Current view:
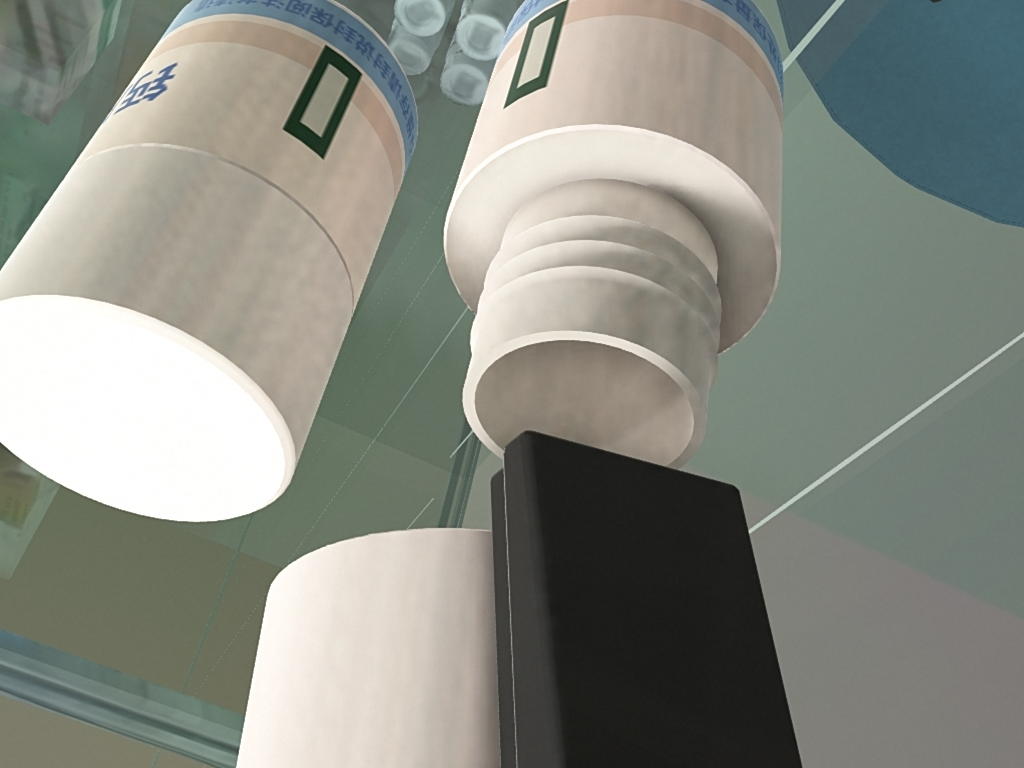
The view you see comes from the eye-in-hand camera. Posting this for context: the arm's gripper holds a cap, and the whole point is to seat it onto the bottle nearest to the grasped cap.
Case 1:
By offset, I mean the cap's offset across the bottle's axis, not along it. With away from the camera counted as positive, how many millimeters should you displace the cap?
-10 mm
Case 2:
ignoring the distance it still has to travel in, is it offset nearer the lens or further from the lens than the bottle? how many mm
further from the lens, 10 mm
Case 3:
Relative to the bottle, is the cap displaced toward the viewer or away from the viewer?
Away from the viewer
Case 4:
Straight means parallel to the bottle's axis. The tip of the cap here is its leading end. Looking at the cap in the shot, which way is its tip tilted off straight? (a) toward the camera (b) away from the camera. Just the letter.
a
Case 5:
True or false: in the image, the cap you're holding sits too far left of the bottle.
True
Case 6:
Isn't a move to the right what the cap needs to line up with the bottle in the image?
Yes
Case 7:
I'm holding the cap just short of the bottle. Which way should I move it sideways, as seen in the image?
Right.
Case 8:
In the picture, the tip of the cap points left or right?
left
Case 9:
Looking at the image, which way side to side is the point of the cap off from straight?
Left
